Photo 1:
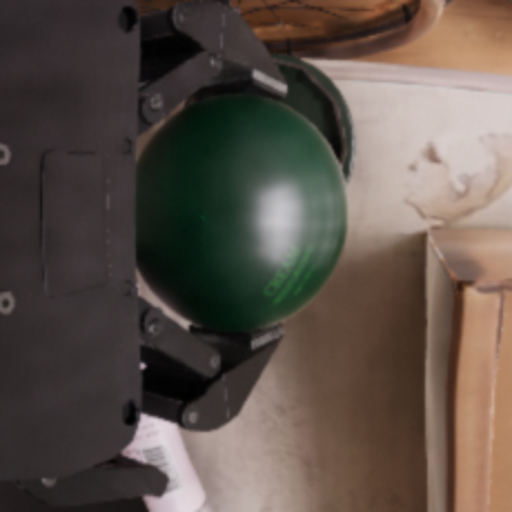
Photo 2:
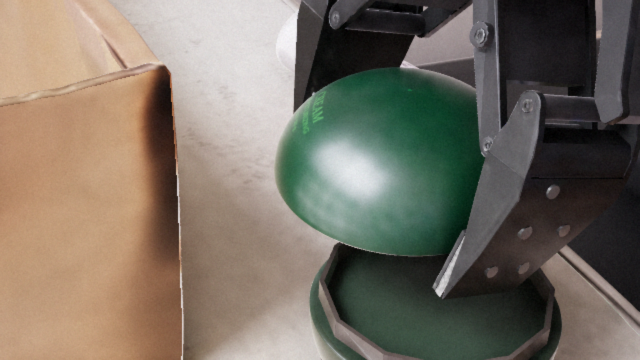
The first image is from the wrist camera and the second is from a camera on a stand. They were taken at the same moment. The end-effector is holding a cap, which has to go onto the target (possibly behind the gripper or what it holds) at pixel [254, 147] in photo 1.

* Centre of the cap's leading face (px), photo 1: (234, 213)
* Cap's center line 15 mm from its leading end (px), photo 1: (219, 214)
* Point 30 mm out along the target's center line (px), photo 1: (228, 142)
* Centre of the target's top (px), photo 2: (437, 284)
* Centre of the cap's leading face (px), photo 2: (401, 173)
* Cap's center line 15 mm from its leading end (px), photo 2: (405, 132)
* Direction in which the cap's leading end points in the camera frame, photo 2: [-0.04, 0.80, 0.61]
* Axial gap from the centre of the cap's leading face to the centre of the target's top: 26.4 mm
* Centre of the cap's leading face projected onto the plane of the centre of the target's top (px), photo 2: (393, 244)
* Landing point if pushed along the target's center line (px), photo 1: (256, 207)
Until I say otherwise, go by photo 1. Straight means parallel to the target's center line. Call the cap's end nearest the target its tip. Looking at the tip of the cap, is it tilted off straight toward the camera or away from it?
Away
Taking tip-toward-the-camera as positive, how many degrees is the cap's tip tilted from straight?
-2 degrees
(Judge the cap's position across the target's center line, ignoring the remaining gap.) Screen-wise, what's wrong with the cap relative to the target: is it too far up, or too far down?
It's too far down on the screen.
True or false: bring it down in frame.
False
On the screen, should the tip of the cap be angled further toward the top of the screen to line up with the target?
Yes
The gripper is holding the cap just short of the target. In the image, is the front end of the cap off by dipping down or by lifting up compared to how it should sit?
down
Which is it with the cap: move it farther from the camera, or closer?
Move it farther from the camera, 0.8 mm.
